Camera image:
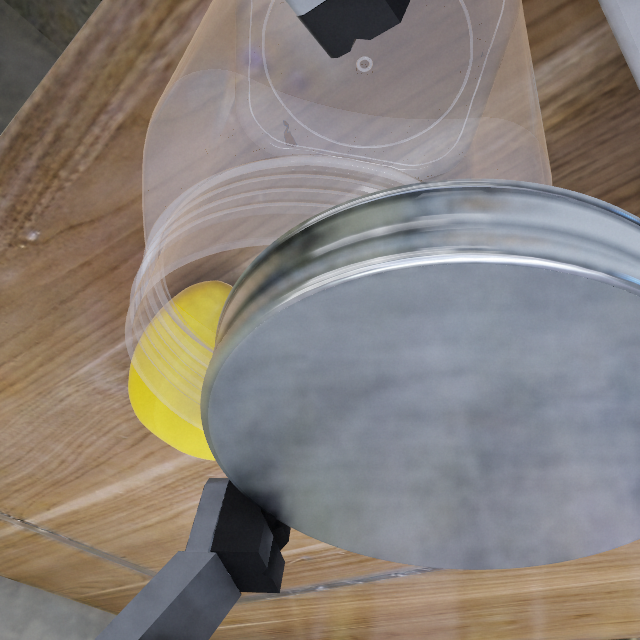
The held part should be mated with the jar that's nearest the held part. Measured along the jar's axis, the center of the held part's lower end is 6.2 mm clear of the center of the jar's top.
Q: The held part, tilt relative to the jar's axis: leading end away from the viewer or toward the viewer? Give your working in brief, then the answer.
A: If it were straight, the held part would be seen about 56° from end-on
It's seen about 50° from end-on
Its rear end leans 56 - 50 = 6° toward the viewer, so its leading end points away from the viewer
So: Away

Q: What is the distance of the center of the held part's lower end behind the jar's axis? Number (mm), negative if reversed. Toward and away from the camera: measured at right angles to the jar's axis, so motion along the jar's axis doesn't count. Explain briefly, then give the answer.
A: Leading end at (451,384), jar at (312,379)
Gap along the axis ≈ 6.2 mm
Pushed straight on, it lands at (451,356)
Its miss has a component of 35.8 px toward the viewer
Scale that way ≈ 3.03 px/mm
Offset = 35.8 / 3.03 = 11.8 mm
So: -11.8

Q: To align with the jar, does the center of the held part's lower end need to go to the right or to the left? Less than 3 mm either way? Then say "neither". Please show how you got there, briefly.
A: Leading end at (451,384), jar at (312,379)
Gap along the axis ≈ 6.2 mm
Pushed straight on, it lands at (451,356)
Its miss has a component of 135.9 px to the right
Scale that way ≈ 5.25 px/mm
Offset = 135.9 / 5.25 = 25.9 mm
So: Left

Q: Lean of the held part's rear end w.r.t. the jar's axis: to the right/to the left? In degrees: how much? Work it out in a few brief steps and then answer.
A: Leading end at (451,384)
10 mm back along its center line: (453,431)
If it were straight, that would be at (451,434)
The difference has a component of 0.8 px to the right
At about 6.17 px/mm, that's 0.8 / 6.17 = 0.1 mm
Its rear end leans asin(0.1 / 10) = 1° that way, so its leading end points to the left
So: 1 degree right
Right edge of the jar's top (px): (507,397)
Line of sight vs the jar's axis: 56 degrees
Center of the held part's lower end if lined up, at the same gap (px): (308,406)
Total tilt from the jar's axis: 6 degrees
